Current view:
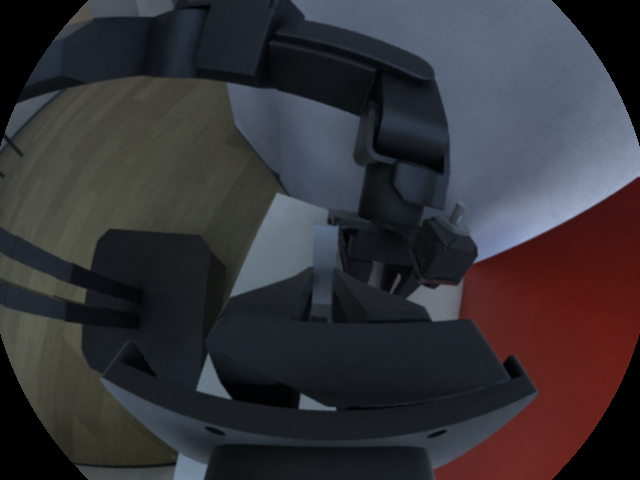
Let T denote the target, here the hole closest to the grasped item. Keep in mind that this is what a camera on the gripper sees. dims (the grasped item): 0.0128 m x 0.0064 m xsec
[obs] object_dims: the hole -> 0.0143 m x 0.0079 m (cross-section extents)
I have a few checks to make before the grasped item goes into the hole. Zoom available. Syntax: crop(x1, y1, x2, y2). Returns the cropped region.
crop(270, 230, 400, 360)
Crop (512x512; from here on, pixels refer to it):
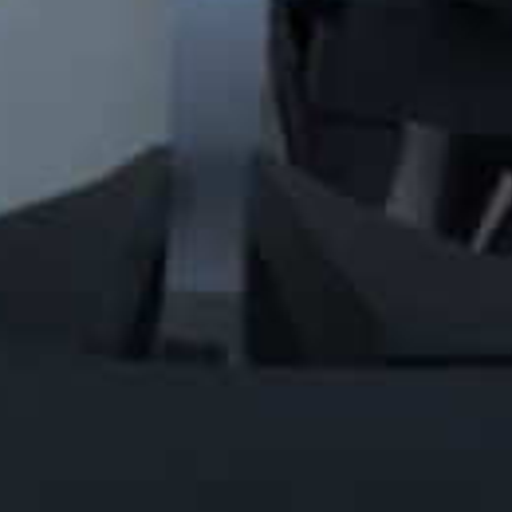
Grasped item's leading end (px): (201, 278)
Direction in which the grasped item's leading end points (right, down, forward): [-0.05, 0.92, 0.38]
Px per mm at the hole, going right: 5.8
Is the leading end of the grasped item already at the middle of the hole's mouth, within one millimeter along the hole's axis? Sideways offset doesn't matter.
No
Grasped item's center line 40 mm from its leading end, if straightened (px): (249, 37)
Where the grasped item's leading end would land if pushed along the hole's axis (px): (184, 364)
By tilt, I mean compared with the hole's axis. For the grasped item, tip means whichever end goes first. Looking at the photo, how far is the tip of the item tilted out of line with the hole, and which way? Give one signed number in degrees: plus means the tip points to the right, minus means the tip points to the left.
6°
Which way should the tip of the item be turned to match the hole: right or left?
Left
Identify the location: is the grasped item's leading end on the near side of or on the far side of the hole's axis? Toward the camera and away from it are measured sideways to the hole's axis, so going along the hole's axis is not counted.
Near side
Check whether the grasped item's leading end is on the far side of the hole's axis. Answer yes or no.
No
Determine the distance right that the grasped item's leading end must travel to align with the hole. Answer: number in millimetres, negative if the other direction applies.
-0.8
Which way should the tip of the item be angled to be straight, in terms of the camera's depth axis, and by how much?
Toward the camera, 12°
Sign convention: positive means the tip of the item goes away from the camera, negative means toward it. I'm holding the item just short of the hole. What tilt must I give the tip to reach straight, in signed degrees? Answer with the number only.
-12
